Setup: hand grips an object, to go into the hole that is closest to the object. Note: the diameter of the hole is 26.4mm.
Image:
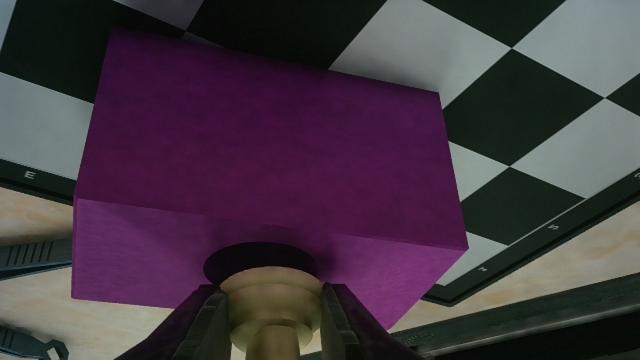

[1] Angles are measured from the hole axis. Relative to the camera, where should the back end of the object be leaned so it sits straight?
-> Away from the camera
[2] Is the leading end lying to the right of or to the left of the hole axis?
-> right
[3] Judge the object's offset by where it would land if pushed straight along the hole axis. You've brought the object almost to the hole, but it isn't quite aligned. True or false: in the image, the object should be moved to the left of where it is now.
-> True
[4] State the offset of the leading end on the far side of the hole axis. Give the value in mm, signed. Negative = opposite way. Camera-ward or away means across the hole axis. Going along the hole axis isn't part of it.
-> 2
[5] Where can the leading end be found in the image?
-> [271, 293]
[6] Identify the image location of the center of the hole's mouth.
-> [261, 270]
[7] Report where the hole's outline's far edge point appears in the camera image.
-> [261, 296]
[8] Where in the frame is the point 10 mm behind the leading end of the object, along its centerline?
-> [271, 334]
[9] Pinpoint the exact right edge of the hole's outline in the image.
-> [318, 271]
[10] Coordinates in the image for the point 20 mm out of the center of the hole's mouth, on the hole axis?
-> [259, 354]
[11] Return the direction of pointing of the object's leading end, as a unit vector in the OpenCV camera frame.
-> [-0.05, -0.78, 0.62]
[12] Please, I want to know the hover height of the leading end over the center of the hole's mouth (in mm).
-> 5 mm
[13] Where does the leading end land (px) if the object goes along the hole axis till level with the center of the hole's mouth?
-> [271, 274]
